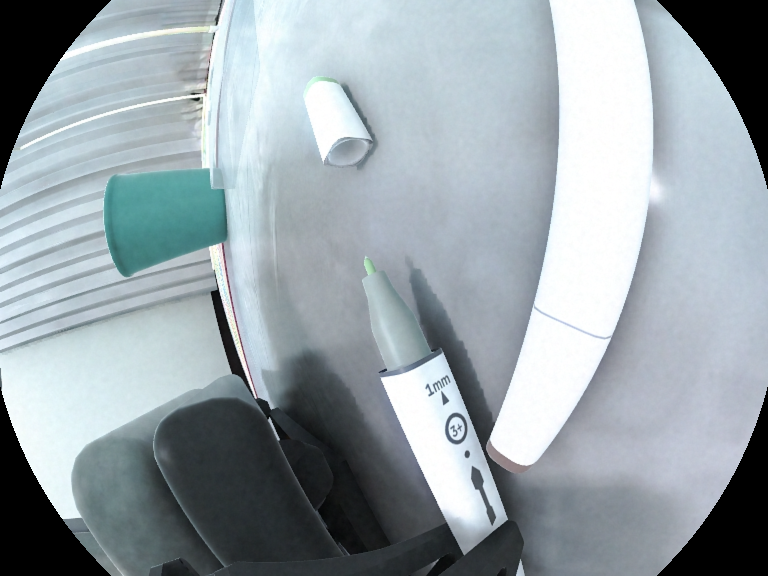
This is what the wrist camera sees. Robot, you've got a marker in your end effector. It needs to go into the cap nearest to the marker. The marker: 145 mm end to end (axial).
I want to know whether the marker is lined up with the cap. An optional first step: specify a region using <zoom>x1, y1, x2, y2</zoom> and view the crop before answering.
<zoom>190, 10, 520, 340</zoom>
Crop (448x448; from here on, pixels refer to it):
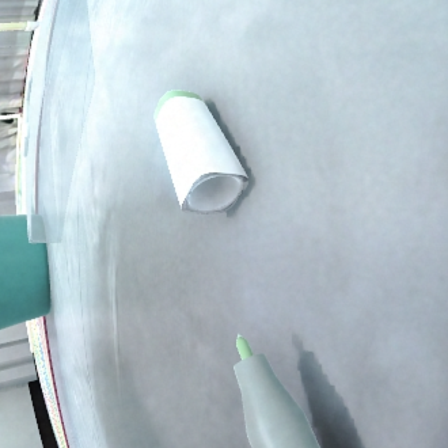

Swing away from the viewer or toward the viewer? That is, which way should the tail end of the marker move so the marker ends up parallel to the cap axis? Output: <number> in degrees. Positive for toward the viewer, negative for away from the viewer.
-2
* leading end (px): [237, 333]
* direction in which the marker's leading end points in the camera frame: [-0.38, -0.91, 0.17]

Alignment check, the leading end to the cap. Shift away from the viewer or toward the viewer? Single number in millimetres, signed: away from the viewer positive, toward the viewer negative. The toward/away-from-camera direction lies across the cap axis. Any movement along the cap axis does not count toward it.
2.3

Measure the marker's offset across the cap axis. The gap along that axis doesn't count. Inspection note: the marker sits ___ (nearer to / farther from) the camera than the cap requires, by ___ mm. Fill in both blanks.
Nearer to, 2.3 mm
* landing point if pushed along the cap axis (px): [187, 199]
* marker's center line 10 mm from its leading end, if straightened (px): [256, 380]

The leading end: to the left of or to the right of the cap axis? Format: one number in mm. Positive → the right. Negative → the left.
-6.4

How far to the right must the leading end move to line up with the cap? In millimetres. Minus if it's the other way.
6.4
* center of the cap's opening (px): [215, 194]
